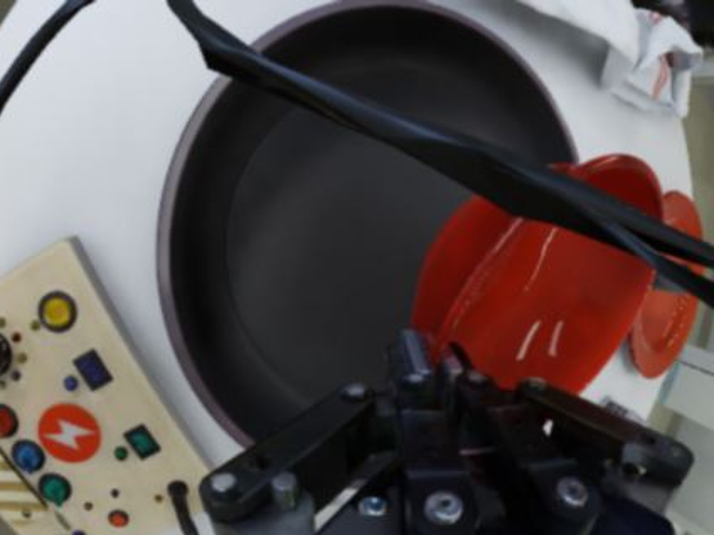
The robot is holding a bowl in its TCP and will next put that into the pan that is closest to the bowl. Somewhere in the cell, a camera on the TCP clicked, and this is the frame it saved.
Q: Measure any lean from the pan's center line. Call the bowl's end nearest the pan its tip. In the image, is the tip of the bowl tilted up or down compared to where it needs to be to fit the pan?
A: up
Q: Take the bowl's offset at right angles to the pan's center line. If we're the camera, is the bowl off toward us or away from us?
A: away from us
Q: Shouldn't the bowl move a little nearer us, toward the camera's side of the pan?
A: Yes
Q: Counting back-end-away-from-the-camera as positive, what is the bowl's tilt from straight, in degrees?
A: 7 degrees
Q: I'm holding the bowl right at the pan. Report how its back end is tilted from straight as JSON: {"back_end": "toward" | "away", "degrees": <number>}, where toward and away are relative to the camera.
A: {"back_end": "away", "degrees": 7}
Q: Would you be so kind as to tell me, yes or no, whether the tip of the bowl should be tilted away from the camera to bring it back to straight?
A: Yes
